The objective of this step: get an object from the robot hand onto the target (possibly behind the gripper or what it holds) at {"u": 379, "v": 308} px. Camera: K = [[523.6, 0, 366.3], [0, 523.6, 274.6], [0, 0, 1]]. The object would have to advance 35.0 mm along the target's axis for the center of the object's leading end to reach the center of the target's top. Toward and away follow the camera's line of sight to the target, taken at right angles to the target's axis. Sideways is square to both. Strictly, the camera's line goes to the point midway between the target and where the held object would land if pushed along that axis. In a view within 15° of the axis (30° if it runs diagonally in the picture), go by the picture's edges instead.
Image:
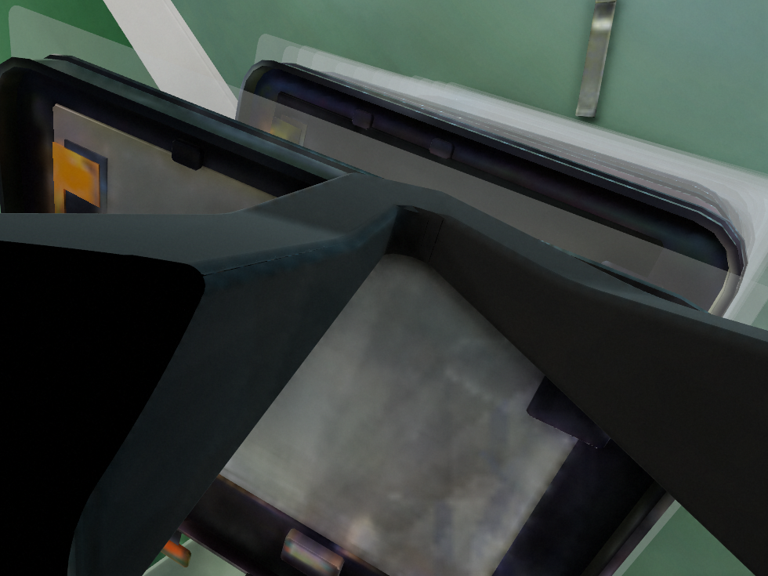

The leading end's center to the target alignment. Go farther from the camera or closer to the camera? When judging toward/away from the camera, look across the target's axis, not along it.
Closer
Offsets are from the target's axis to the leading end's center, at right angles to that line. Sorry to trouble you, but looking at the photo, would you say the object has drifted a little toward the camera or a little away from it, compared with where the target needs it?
away
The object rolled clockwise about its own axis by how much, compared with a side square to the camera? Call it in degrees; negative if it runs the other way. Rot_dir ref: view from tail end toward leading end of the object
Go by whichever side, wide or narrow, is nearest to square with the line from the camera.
-23.7
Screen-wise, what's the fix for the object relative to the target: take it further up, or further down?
Take it further up on the screen.
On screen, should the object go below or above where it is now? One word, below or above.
above
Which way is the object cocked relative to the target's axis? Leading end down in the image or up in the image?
Up
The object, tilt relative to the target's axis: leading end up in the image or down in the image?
Up
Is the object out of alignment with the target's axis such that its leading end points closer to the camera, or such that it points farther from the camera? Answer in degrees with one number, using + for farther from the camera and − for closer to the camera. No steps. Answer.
5.3
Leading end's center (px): (278, 385)
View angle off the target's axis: 37.3 degrees
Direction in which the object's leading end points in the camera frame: [0.39, -0.37, 0.84]
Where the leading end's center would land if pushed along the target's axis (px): (381, 334)
